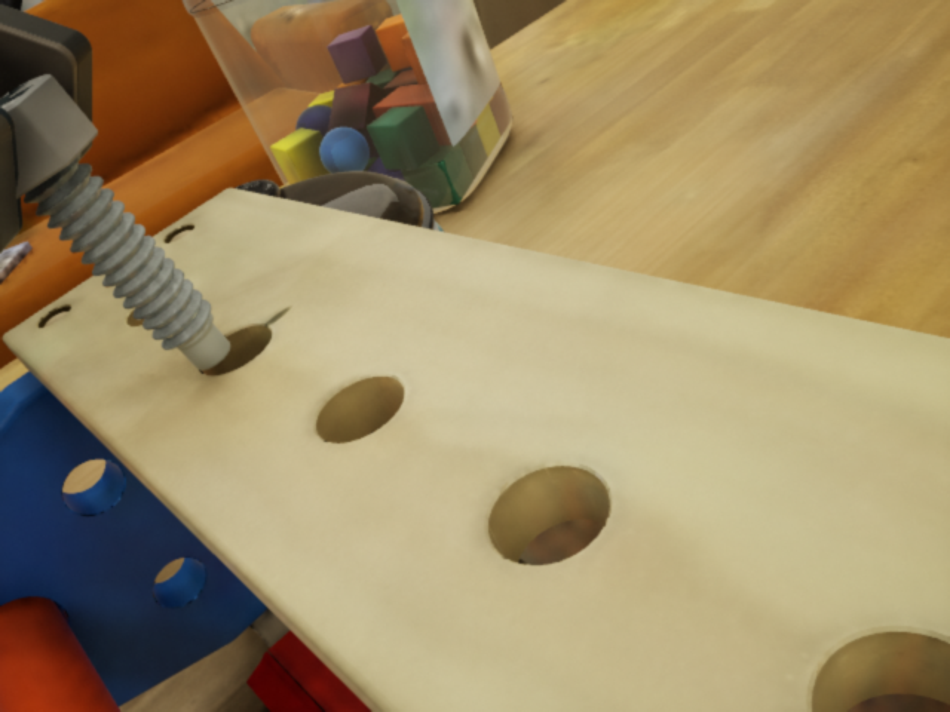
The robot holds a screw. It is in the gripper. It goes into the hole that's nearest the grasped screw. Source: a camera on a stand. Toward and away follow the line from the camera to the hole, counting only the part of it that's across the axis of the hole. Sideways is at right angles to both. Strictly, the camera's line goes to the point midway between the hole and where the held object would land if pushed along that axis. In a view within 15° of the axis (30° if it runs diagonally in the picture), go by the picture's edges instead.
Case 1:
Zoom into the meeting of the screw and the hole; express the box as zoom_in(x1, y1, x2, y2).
zoom_in(0, 90, 360, 450)
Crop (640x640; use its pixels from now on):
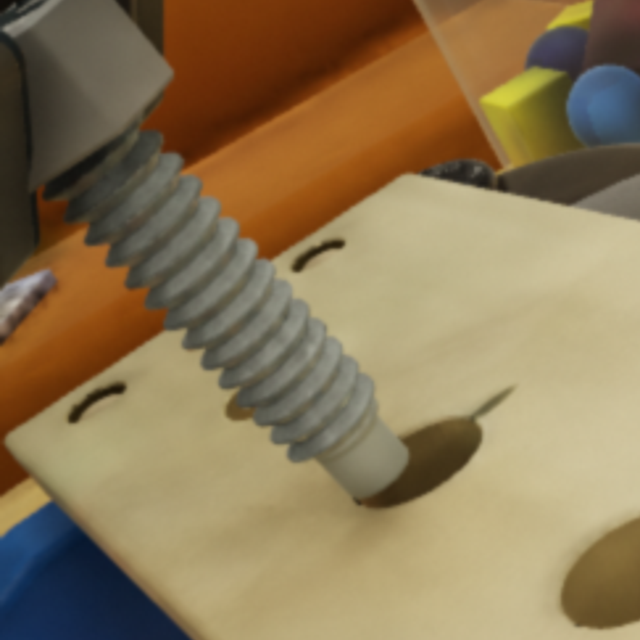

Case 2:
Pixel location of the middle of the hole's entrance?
[418, 460]

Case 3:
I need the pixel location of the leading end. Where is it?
[381, 475]

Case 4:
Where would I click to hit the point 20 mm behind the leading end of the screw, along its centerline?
[247, 326]

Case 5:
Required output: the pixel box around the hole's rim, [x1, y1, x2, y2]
[355, 416, 481, 507]

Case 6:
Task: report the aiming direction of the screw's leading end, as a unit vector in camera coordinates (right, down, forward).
[0.44, 0.69, 0.57]

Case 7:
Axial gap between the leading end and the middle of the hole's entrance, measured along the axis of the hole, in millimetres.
2.0 mm

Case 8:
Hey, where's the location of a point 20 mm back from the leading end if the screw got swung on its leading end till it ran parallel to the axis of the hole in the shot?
[269, 312]

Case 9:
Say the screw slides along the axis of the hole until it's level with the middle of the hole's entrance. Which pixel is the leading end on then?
[391, 490]

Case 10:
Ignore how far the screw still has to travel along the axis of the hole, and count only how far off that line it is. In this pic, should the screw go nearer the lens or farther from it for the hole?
Farther

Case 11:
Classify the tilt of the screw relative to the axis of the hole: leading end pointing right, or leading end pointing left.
Right

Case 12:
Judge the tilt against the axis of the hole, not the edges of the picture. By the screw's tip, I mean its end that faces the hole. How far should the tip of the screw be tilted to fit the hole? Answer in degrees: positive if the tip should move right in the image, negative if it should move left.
-6.9°

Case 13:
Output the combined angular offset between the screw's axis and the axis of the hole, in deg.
6.9

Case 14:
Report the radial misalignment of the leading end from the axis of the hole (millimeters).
4.6
